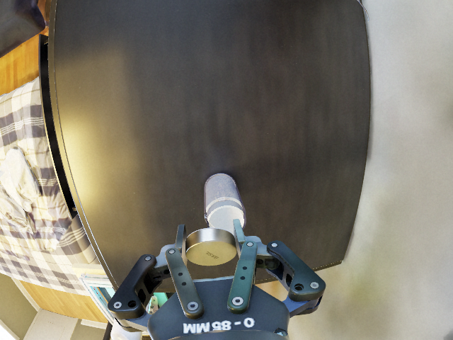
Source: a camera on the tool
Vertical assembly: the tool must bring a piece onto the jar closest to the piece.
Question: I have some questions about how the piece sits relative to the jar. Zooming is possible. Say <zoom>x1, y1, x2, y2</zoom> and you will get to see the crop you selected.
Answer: <zoom>160, 160, 290, 290</zoom>
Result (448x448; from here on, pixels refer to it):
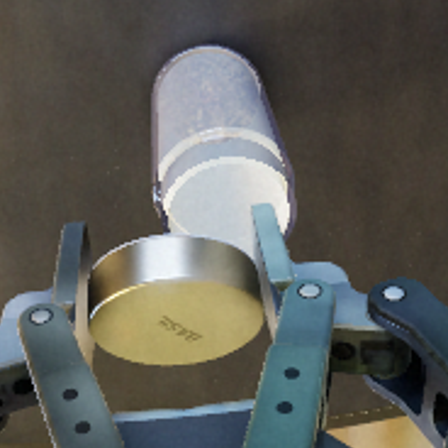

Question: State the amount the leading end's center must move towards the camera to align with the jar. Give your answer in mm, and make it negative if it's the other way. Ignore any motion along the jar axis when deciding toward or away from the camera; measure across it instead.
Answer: 3

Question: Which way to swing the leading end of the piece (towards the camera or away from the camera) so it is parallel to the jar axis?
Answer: Away

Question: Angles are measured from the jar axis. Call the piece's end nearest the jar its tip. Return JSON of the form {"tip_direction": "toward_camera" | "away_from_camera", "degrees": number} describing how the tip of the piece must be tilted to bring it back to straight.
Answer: {"tip_direction": "away_from_camera", "degrees": 18.8}
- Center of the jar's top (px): (225, 194)
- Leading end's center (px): (173, 283)
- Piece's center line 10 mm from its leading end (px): (176, 315)
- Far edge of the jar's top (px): (230, 250)
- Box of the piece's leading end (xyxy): [87, 232, 257, 324]
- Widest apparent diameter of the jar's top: 140 px
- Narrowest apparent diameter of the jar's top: 117 px
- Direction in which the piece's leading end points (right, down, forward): [-0.12, -0.61, 0.78]
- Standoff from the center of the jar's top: 36 mm
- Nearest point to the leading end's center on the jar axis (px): (238, 266)
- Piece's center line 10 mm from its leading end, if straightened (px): (174, 307)
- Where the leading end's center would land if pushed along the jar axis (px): (169, 209)
